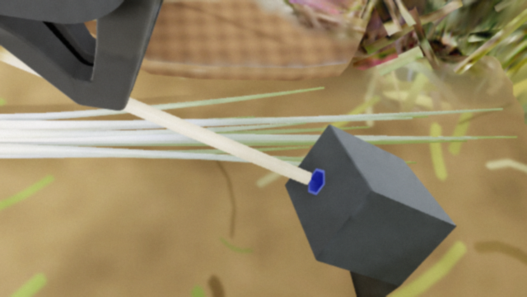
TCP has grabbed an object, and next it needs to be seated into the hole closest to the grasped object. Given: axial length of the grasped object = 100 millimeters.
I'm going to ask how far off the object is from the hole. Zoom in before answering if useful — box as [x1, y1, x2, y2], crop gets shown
[240, 110, 350, 220]
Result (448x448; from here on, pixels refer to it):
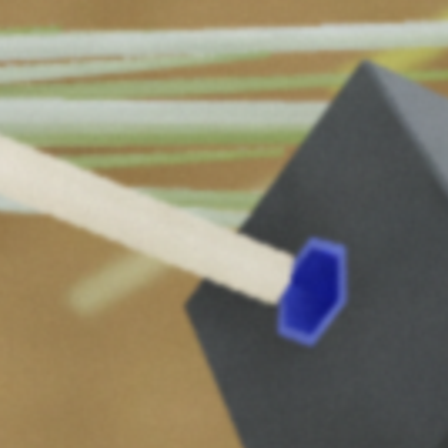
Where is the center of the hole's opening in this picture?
[311, 290]
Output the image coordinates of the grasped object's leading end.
[278, 279]
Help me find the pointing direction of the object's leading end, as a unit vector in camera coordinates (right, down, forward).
[0.88, 0.37, 0.30]
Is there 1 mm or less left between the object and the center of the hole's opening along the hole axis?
no
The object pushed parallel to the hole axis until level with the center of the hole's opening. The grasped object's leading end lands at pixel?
[311, 292]
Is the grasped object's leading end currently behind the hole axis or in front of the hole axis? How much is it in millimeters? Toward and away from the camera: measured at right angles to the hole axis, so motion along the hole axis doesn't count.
0.0 mm
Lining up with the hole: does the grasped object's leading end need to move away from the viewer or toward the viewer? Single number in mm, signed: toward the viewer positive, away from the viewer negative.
0.0
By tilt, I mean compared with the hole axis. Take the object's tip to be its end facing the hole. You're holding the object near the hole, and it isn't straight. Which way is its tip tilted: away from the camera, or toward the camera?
toward
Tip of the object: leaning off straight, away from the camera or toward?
Toward
